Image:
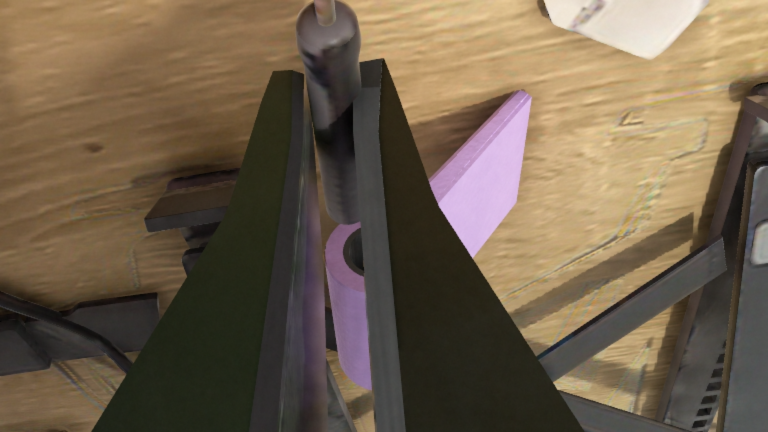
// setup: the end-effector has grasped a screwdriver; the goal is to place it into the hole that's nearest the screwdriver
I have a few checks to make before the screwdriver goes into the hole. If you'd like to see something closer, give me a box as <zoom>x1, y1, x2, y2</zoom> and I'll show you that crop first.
<zoom>200, 50, 490, 340</zoom>
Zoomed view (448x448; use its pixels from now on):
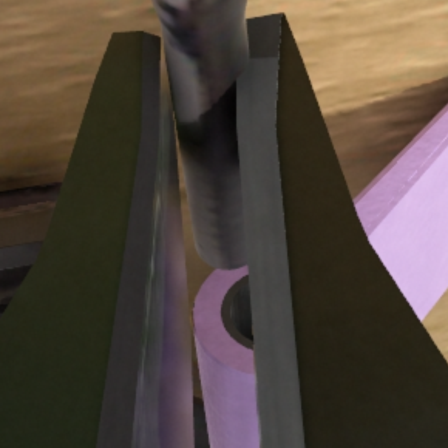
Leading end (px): [228, 241]
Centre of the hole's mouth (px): [274, 309]
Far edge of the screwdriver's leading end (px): [226, 210]
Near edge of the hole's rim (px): [278, 345]
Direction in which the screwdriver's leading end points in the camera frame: [0.00, 0.37, 0.93]
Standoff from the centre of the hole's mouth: 18.2 mm
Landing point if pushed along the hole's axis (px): [237, 332]
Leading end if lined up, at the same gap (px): [269, 217]
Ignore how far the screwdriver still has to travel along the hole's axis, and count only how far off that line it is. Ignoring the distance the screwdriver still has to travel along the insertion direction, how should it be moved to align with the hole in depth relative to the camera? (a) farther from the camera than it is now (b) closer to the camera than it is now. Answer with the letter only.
a
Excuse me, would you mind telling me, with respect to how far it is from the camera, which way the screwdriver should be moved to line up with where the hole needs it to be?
Farther from the camera
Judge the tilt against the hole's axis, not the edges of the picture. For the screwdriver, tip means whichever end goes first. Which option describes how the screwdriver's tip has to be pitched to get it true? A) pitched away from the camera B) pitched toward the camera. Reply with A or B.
B
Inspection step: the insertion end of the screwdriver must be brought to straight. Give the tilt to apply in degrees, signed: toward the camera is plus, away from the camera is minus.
19°
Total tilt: 19°
